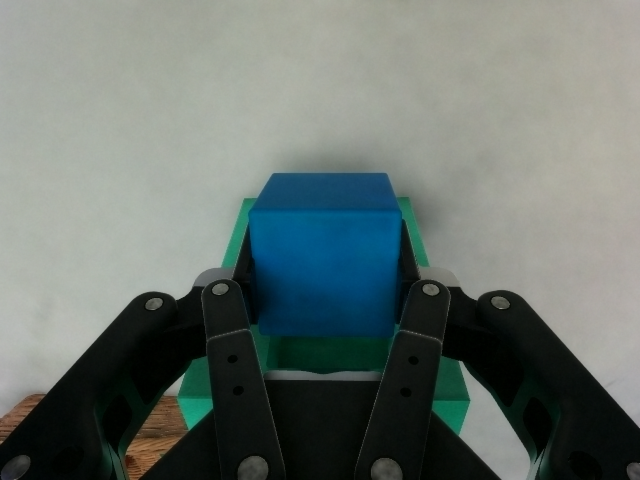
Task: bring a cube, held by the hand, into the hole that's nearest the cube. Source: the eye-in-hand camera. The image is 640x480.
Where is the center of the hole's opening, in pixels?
[333, 317]
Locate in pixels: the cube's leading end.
[328, 302]
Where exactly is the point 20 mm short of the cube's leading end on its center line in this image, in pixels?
[327, 259]
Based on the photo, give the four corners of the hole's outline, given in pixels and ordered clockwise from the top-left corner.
[279, 277], [388, 277], [403, 368], [265, 367]
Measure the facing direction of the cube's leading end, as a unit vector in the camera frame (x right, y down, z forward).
[0.02, 0.91, 0.40]
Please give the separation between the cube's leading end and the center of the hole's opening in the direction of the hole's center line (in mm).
9.3
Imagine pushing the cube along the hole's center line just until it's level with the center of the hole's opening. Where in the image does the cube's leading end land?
[328, 317]
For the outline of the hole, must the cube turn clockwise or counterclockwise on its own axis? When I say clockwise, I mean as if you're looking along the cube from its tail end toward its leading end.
counterclockwise
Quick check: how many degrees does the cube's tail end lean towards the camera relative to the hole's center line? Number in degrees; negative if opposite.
-12
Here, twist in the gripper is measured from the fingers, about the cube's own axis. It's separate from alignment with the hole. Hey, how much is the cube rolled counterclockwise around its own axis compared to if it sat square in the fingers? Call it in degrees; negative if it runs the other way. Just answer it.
-1
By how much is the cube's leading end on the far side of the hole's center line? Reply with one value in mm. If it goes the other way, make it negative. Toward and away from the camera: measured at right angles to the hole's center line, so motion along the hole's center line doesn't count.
0.0
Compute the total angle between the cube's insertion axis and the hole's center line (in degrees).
12
